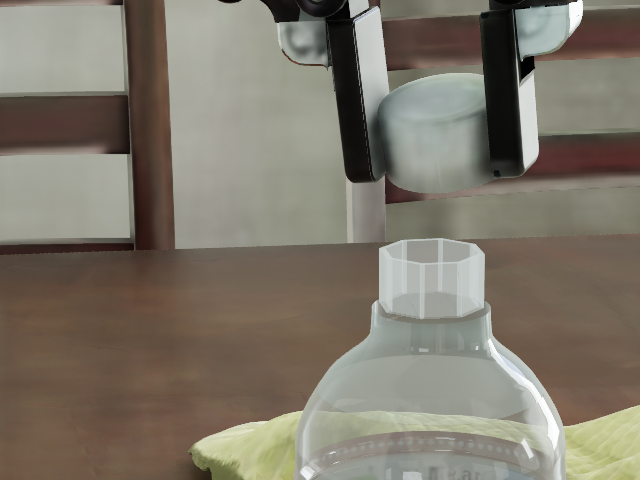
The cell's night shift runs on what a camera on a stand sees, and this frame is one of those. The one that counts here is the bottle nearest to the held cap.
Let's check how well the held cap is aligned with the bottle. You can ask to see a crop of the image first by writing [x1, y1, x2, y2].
[270, 20, 580, 330]
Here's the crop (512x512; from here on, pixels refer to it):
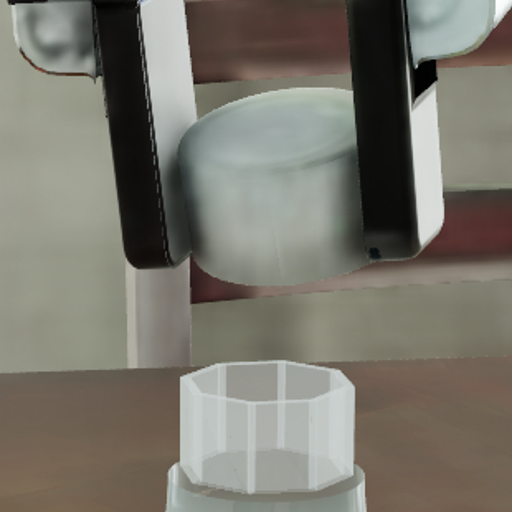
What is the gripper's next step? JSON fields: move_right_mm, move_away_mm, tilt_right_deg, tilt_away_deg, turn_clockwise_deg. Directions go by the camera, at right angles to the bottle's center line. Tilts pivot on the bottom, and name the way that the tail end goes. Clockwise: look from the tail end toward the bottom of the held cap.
{"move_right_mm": -4.4, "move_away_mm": 2.7, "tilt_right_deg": 9, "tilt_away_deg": 12, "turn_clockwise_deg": 0}
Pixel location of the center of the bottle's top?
(267, 381)
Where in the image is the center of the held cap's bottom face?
(299, 238)
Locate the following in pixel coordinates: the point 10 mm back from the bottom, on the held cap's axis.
(289, 172)
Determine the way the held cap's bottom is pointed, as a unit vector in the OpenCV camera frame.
[0.17, 0.88, 0.44]
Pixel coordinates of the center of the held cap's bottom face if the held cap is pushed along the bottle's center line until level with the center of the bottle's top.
(298, 387)
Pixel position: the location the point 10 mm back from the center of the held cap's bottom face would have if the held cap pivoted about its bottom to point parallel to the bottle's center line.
(300, 167)
